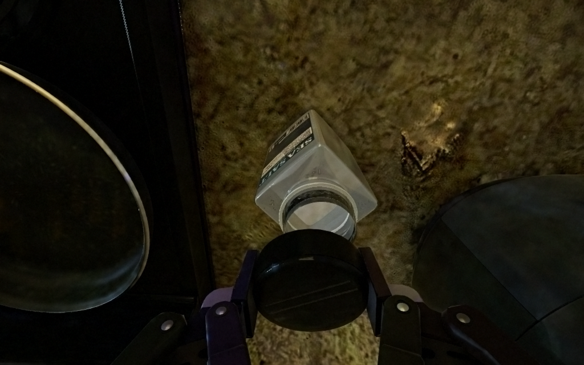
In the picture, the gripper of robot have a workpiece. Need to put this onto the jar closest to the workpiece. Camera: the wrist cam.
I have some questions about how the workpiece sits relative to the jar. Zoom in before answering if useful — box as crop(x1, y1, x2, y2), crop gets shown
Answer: crop(200, 140, 400, 340)
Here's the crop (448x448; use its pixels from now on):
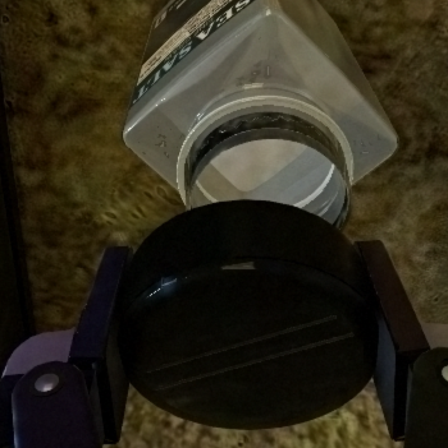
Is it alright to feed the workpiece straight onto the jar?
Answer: Not yet. Tilt the workpiece's tail end 5° nearer to the camera, pivoting on its leading end. Move the workpiece 8.1 mm to the right and 5.0 mm further from the camera. Then slide it straight on.
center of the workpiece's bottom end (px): (245, 285)
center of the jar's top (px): (268, 206)
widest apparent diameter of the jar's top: 167 px
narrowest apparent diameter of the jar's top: 134 px
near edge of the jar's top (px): (262, 134)
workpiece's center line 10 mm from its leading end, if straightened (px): (247, 319)
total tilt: 6°
